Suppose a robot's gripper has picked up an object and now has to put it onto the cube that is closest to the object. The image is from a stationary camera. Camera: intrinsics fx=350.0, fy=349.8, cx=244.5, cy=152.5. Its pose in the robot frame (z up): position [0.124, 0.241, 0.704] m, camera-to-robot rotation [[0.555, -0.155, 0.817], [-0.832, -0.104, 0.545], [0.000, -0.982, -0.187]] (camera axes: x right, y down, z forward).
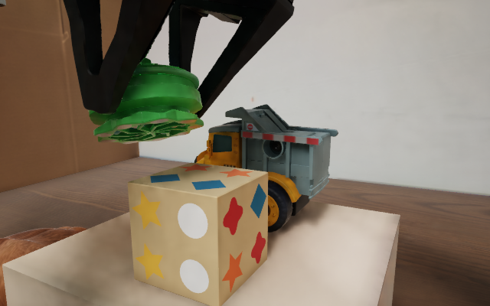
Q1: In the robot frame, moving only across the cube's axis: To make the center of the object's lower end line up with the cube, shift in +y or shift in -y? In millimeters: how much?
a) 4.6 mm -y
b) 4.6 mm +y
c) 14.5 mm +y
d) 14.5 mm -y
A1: d
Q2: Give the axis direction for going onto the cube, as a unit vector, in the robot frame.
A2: [0.00, 0.00, -1.00]
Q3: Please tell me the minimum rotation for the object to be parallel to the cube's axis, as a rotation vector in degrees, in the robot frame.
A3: [18, -8, 0]
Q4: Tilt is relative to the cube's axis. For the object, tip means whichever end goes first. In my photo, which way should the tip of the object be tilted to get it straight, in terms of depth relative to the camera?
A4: Away from the camera
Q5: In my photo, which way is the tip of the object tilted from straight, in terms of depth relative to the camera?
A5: Toward the camera
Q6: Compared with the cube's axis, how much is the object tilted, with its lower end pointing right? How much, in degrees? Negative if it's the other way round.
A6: 7
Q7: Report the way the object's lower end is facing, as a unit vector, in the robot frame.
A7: [-0.14, -0.31, -0.94]
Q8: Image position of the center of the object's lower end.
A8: [151, 132]
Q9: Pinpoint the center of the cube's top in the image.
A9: [201, 175]
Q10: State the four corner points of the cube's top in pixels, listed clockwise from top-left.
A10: [126, 180], [191, 160], [268, 170], [217, 196]
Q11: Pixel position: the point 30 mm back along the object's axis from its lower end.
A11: [141, 70]
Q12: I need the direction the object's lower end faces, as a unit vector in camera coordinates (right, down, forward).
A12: [0.18, 0.98, -0.10]
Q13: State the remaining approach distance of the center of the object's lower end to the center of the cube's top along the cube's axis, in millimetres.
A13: 21.8 mm
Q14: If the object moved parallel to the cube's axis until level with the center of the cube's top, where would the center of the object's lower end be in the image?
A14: [153, 178]
